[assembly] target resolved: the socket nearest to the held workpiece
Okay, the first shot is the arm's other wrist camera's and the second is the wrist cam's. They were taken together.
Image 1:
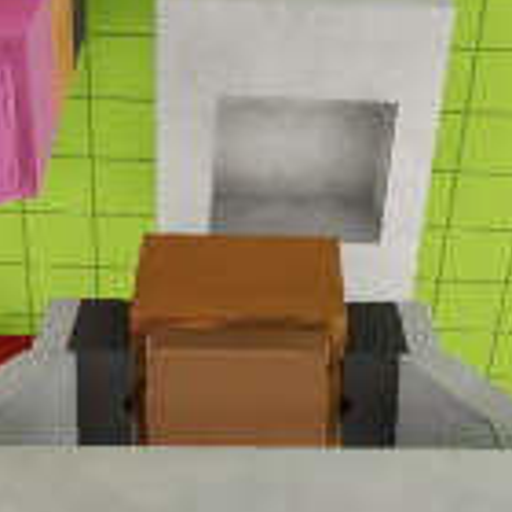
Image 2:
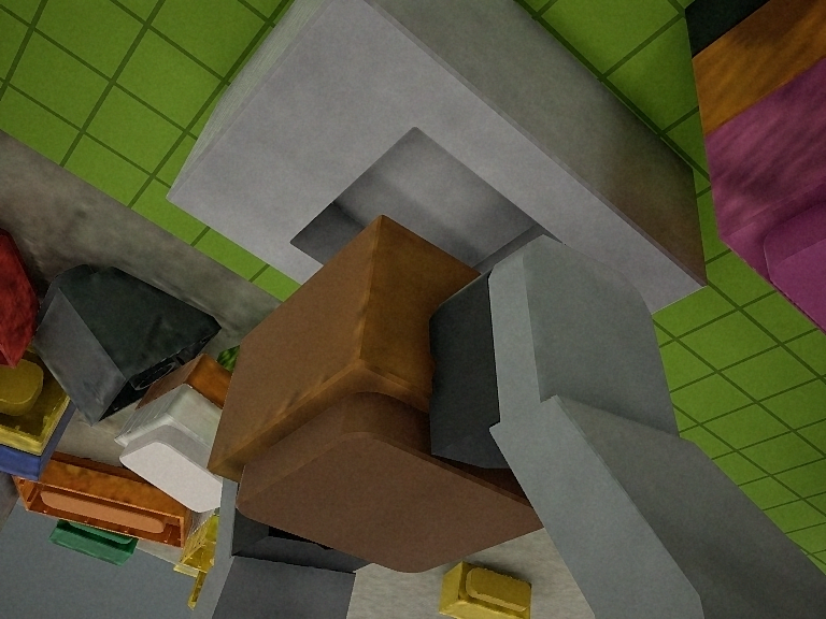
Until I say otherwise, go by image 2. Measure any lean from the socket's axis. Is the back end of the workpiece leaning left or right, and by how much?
Right, 4.0°
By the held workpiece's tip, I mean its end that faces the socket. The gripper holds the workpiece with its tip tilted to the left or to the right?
The tip is tilted to the left.
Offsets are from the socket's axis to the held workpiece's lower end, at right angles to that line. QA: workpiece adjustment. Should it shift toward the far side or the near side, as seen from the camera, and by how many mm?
Far side, 12.3 mm
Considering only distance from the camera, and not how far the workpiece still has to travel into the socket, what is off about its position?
It is too close to the camera
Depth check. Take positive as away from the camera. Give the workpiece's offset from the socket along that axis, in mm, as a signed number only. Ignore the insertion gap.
-12.3
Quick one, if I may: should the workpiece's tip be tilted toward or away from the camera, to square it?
Away
